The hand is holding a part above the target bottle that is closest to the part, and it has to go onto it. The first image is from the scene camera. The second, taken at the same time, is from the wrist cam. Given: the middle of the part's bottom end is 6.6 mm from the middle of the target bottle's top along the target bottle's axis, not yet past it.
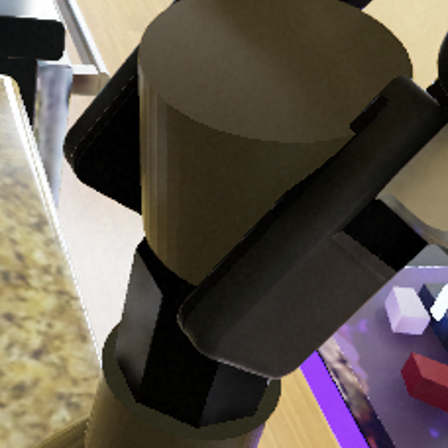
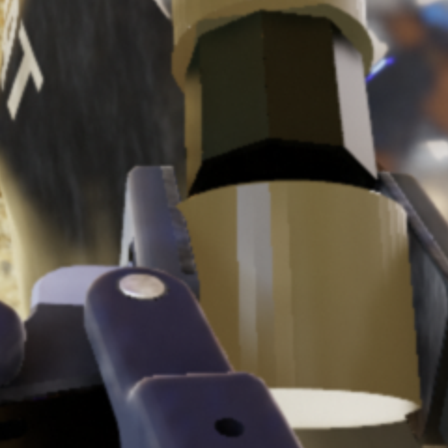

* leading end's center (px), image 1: [255, 220]
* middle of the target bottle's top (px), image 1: [226, 262]
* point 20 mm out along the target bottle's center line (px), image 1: [264, 142]
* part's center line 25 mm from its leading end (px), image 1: [276, 60]
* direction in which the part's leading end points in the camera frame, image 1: [-0.06, 0.59, 0.80]
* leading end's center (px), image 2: [283, 218]
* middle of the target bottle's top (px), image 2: [280, 190]
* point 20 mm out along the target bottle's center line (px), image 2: [289, 320]
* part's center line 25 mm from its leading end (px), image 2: [290, 406]
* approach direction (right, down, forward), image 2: [0.05, -0.82, 0.58]
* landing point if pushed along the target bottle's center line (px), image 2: [280, 177]
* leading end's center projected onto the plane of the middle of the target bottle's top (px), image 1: [243, 256]
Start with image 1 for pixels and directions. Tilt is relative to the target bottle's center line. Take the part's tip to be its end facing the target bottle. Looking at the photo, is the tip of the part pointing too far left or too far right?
It's pointing too far right.
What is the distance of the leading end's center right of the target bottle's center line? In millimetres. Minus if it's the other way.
2
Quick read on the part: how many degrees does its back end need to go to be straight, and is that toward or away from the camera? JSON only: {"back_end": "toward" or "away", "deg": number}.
{"back_end": "away", "deg": 9}
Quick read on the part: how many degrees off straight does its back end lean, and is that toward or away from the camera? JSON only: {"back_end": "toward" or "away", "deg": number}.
{"back_end": "toward", "deg": 9}
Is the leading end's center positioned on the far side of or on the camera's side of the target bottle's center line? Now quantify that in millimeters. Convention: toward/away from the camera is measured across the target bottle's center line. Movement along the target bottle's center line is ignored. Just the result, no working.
far side, 3 mm
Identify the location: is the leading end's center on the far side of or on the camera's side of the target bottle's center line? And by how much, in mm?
far side, 3 mm
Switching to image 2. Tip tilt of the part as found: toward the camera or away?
As found, the tip is tilted 12° toward the camera.
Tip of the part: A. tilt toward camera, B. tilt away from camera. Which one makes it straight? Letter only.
B
